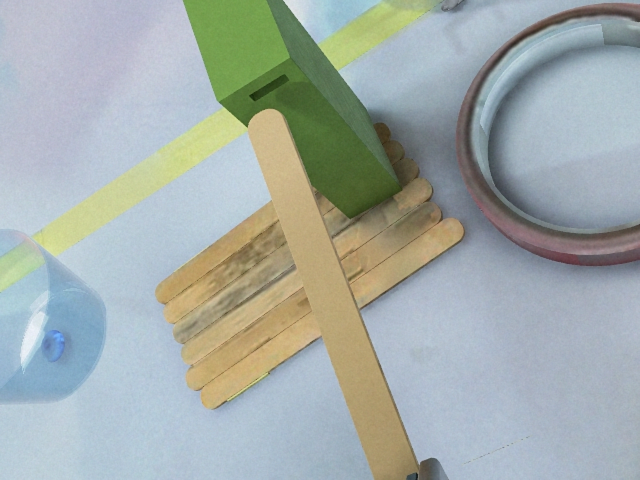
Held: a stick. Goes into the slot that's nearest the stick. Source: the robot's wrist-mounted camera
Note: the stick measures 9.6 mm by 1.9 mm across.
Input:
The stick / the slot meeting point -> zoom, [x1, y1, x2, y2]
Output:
[110, 0, 410, 300]
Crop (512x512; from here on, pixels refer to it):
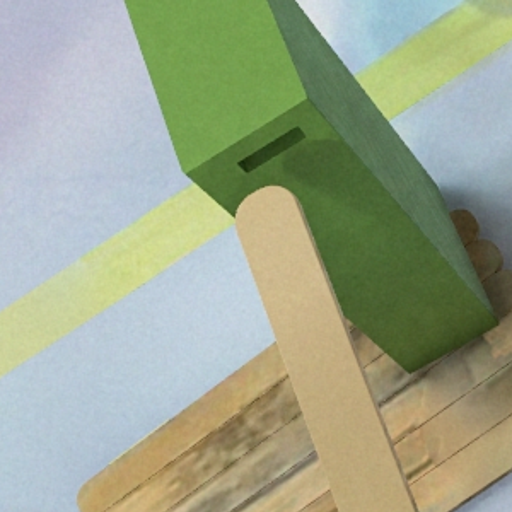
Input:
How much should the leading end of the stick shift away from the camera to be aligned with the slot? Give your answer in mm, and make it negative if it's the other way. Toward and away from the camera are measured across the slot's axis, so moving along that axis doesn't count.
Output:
+8.9
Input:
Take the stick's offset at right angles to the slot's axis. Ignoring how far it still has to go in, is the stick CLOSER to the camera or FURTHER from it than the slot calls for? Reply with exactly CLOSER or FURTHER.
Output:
CLOSER
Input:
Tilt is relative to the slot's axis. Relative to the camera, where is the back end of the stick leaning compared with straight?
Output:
Away from the camera
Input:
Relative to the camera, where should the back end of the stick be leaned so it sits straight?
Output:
Toward the camera
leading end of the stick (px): [258, 192]
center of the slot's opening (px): [271, 150]
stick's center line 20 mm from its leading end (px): [306, 319]
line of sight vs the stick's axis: 63°
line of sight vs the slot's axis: 50°
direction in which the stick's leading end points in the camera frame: [-0.34, -0.90, 0.28]
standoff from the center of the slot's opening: 13.6 mm
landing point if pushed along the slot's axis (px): [232, 121]
